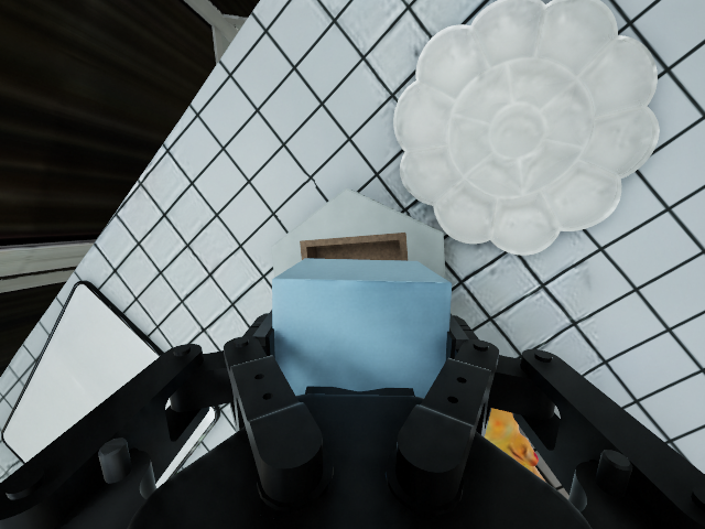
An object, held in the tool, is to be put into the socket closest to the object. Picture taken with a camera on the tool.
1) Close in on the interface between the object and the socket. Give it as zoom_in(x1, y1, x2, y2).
zoom_in(260, 180, 490, 410)
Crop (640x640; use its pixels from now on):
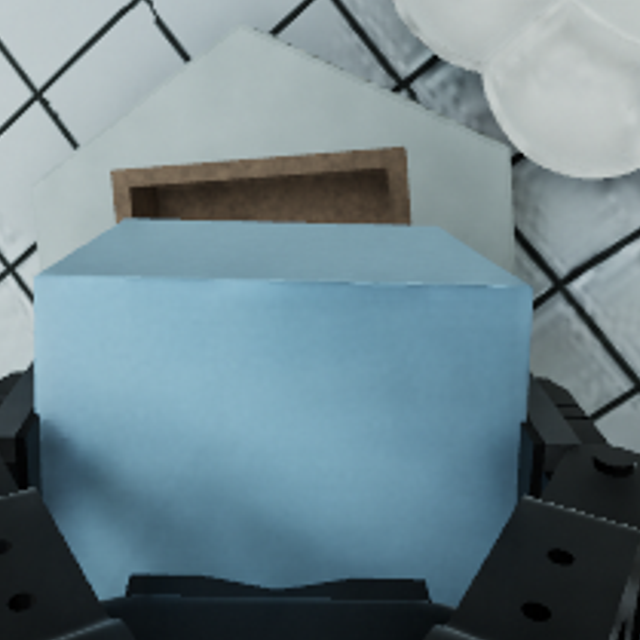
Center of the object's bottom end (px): (278,374)
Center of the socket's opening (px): (264,307)
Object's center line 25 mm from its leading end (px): (278,411)
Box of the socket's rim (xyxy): [127, 167, 406, 432]
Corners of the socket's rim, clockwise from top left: (127,186), (388,167), (406,432), (154,432)

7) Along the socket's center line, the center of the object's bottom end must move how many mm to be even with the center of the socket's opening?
Can't tell exactly from this far: roughly 32 to 57 mm. A closer look would help.
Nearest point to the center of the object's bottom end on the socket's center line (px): (224,349)
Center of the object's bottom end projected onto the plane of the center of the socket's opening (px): (309,328)

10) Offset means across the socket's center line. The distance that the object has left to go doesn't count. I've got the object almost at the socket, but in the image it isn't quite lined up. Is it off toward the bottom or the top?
bottom

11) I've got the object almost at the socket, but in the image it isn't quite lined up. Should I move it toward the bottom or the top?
top

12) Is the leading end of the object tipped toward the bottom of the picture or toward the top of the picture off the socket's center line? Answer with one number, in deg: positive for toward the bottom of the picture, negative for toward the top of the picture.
0.9

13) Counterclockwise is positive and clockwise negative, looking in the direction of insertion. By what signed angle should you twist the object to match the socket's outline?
+6.4°

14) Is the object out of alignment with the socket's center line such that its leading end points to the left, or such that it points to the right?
Left

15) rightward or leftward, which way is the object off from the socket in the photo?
rightward

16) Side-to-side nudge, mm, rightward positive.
-13 mm
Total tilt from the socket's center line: 12.0°
